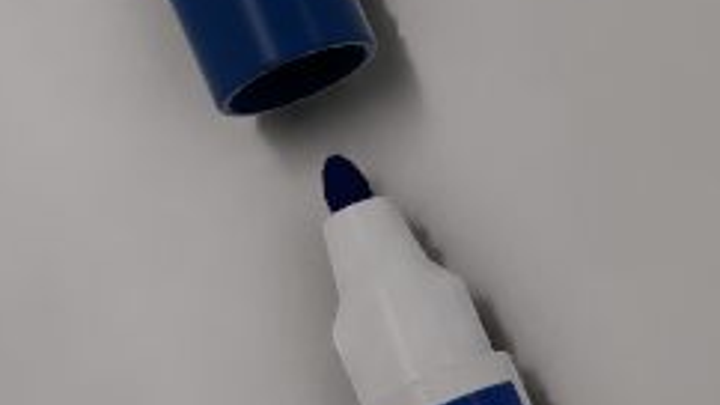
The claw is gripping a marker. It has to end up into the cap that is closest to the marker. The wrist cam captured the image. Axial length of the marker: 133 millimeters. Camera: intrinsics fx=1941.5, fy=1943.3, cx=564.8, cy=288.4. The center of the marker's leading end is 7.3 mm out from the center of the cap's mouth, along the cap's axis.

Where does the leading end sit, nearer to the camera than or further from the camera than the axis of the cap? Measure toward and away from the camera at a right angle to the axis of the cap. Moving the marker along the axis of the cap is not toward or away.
Further
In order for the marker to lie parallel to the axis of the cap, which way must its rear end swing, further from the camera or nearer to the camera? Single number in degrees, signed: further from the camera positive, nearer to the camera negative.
2
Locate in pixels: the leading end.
(331, 155)
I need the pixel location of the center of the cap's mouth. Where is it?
(298, 79)
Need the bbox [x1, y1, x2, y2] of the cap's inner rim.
[229, 45, 365, 113]
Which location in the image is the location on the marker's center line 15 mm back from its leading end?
(393, 298)
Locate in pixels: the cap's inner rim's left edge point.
(229, 108)
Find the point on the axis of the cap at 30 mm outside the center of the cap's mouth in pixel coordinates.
(425, 371)
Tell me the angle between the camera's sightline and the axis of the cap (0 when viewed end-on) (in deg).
75
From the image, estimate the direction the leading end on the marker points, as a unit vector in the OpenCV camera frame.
[-0.40, -0.90, 0.15]
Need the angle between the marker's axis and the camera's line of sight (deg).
75
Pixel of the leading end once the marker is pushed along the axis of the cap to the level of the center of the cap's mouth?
(301, 86)
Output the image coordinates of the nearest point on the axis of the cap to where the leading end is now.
(328, 149)
